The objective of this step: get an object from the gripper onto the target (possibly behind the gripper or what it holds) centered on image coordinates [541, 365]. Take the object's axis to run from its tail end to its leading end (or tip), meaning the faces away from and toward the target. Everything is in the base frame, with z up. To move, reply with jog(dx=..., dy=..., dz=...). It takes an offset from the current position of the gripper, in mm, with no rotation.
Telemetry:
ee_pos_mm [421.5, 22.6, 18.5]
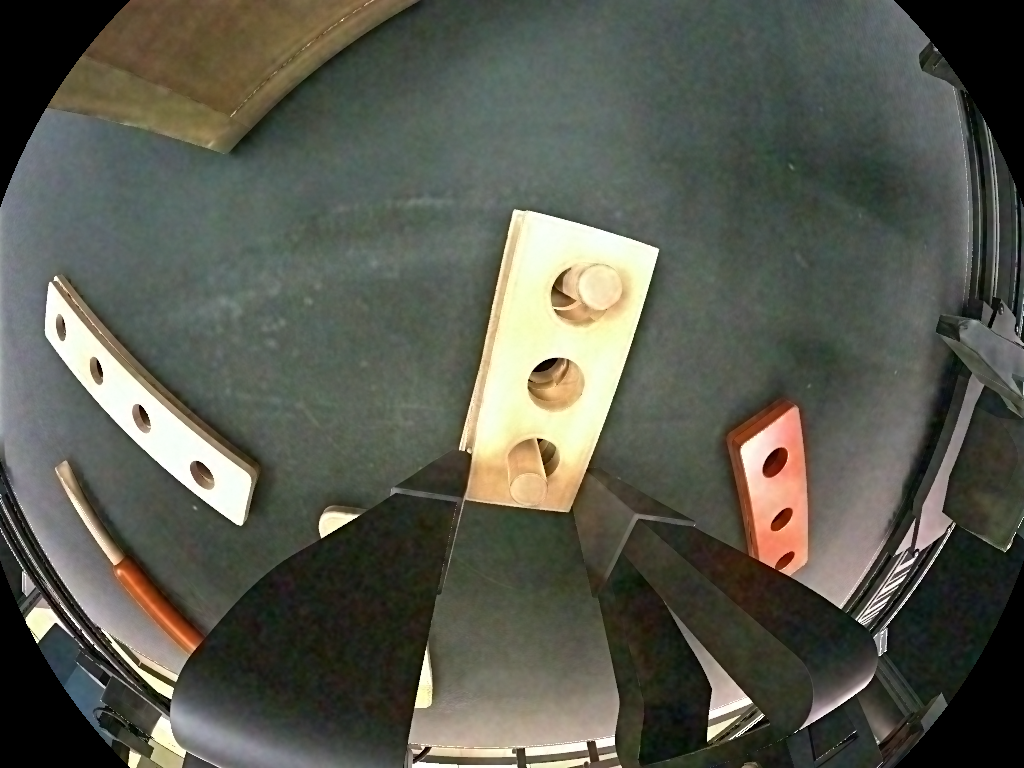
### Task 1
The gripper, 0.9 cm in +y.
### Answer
jog(dx=0.0, dy=9.0, dz=0.0)
